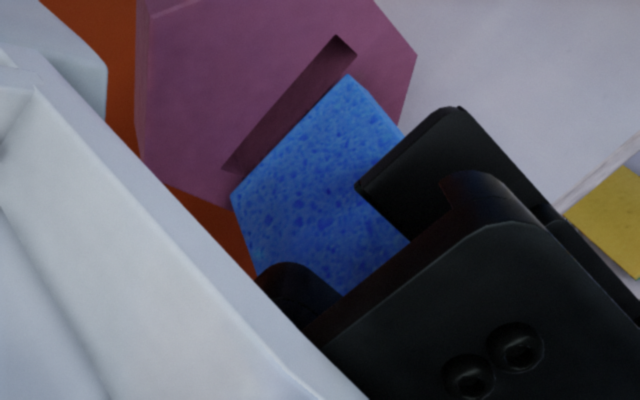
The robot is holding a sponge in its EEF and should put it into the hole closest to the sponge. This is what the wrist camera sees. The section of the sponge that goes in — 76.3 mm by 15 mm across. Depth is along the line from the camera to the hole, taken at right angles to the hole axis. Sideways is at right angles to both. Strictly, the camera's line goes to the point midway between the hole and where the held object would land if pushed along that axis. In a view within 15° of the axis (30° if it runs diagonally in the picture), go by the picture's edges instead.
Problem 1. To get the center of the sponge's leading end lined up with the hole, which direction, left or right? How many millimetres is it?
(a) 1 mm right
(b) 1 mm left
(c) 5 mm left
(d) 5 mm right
d
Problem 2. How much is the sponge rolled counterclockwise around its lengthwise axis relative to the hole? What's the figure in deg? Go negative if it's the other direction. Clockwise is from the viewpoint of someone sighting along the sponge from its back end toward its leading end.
1
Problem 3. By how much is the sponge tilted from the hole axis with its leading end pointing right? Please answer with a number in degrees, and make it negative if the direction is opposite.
3
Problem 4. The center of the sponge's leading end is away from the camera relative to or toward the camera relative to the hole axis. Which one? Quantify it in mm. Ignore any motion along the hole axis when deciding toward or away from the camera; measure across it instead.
away, 9 mm
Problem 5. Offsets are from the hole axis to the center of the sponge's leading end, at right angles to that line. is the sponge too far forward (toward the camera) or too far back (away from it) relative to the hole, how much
too far back, 9 mm
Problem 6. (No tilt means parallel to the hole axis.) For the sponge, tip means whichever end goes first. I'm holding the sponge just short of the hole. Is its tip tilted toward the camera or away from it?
Toward the camera.
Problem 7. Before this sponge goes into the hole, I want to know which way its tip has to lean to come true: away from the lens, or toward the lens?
Away from the lens
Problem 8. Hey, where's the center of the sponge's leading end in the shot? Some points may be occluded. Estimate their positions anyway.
[293, 143]
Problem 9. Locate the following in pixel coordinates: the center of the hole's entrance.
[286, 113]
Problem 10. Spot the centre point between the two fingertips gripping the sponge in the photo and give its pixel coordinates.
[344, 233]
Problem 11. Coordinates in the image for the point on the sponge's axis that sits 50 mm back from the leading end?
[337, 227]
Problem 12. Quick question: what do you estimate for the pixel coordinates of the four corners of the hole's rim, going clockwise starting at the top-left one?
[336, 32], [358, 55], [245, 180], [219, 167]
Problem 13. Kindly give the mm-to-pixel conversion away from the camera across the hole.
1.9
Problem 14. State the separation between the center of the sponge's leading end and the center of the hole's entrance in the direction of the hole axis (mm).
9 mm
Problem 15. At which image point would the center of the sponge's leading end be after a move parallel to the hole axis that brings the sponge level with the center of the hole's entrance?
[286, 132]
